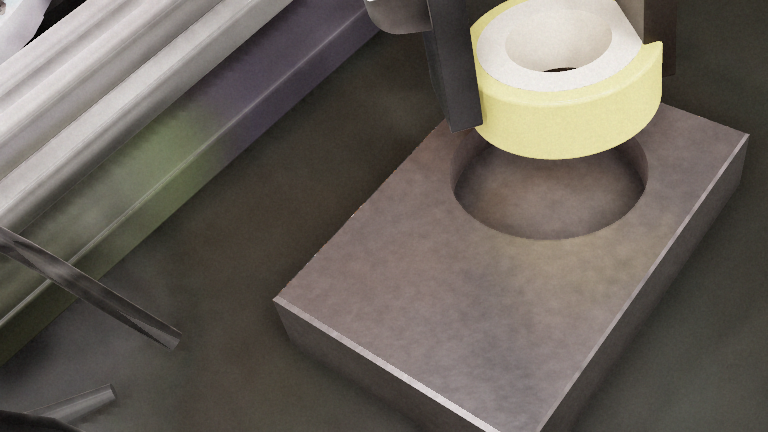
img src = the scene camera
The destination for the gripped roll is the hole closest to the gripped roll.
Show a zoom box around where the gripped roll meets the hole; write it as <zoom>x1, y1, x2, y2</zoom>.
<zoom>378, 42, 768, 432</zoom>
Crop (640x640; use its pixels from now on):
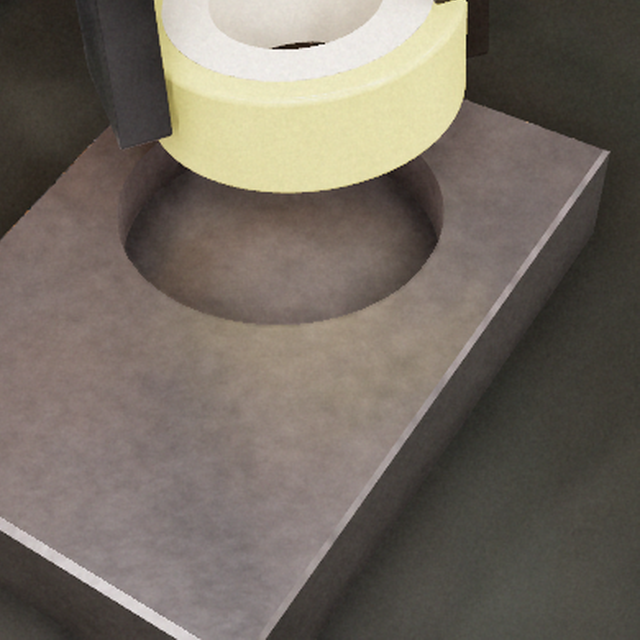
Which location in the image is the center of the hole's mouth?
(276, 207)
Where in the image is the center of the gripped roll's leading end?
(302, 91)
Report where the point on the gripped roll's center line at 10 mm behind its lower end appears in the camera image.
(295, 36)
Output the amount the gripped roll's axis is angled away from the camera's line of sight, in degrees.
48
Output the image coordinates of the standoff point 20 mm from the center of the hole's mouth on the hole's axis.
(273, 104)
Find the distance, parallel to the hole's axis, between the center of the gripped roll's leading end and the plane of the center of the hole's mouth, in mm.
13 mm
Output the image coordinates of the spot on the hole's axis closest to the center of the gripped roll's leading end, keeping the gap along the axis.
(274, 143)
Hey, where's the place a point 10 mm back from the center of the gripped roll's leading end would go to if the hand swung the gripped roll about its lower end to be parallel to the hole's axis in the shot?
(301, 36)
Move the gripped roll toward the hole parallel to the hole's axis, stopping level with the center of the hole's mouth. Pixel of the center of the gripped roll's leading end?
(303, 156)
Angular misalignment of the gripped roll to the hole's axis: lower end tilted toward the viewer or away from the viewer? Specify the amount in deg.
1° toward
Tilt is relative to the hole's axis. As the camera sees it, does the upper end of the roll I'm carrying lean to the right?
No
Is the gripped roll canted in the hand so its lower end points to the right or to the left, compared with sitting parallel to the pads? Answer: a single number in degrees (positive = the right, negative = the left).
3
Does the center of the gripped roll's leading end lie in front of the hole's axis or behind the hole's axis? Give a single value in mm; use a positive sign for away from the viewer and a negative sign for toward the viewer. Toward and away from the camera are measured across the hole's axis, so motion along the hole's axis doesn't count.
10
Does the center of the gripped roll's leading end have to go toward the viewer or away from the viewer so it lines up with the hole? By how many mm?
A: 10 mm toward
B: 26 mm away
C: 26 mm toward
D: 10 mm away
A
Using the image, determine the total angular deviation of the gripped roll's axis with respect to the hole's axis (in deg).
5
